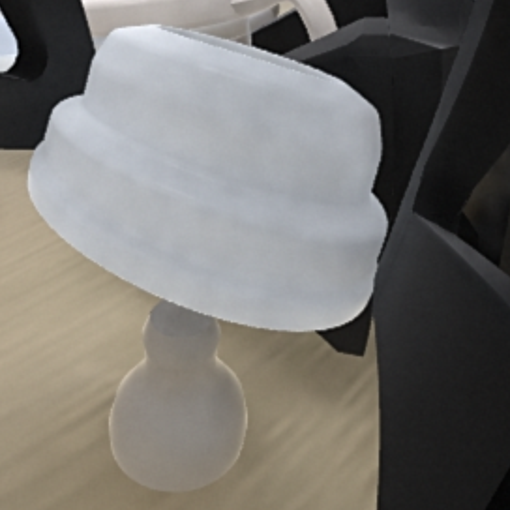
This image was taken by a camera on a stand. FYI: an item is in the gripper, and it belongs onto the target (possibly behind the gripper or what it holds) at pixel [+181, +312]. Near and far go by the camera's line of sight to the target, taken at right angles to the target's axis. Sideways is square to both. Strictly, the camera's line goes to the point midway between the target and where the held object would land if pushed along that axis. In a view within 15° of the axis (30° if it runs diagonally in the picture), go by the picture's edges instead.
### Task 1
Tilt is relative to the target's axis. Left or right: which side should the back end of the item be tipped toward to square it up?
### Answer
Left
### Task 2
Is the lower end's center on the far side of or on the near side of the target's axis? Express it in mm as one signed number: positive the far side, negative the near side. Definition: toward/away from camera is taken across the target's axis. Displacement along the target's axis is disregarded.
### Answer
5
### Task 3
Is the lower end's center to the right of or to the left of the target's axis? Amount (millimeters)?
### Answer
Right, 4 mm
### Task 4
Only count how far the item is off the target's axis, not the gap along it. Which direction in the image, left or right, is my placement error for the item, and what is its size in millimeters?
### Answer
Right, 4 mm
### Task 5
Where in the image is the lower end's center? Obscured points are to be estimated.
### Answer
[204, 218]
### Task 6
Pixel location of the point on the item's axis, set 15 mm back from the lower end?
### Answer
[235, 115]
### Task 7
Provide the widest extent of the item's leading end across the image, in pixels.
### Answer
360 px
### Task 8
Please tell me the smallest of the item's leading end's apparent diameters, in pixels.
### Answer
144 px
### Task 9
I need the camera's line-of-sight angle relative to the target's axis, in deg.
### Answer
49.8°
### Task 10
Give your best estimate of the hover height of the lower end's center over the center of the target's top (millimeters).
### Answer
13 mm
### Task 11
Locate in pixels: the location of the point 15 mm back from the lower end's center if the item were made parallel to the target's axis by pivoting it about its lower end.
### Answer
[198, 115]
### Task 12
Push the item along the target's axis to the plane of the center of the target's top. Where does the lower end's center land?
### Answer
[205, 291]
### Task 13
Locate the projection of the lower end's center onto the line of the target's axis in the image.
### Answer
[179, 237]
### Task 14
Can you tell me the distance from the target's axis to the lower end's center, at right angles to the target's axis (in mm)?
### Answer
6 mm
